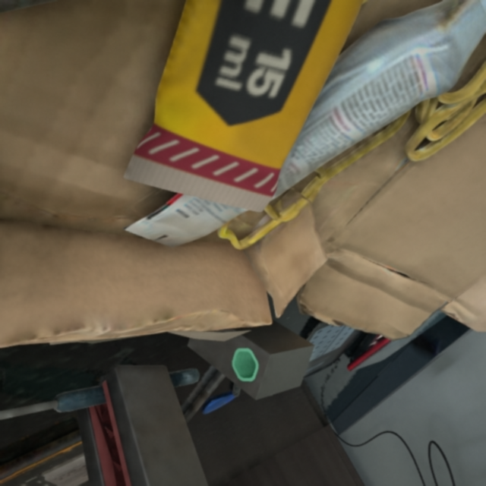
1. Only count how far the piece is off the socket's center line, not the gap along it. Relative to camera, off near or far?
Near
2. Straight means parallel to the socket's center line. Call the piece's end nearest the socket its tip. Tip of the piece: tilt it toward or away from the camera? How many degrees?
Toward, 6°
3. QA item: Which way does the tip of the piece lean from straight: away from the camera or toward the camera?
The tip leans 6° away from the camera.
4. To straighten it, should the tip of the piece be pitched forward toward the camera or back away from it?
The tip should be pitched forward toward the camera.
